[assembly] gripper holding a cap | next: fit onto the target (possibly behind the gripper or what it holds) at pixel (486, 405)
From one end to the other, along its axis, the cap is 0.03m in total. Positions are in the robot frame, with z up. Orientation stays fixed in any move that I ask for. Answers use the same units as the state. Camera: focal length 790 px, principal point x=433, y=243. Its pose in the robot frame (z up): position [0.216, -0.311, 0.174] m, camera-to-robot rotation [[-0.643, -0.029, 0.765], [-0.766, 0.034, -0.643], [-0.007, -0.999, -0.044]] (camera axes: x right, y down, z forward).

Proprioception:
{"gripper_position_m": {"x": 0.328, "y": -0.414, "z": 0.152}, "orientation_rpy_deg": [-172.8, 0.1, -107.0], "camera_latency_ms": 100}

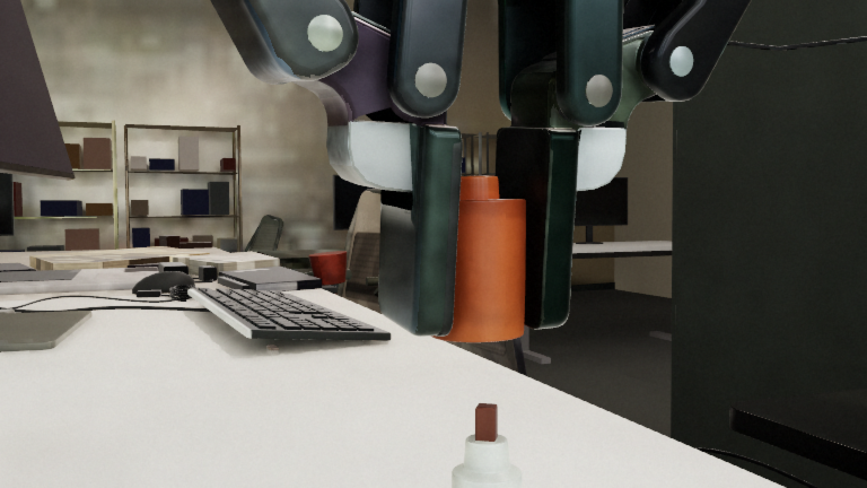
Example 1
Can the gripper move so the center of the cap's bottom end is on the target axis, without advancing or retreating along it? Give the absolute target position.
{"x": 0.319, "y": -0.408, "z": 0.152}
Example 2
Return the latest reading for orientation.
[-172.8, 0.1, -107.0]
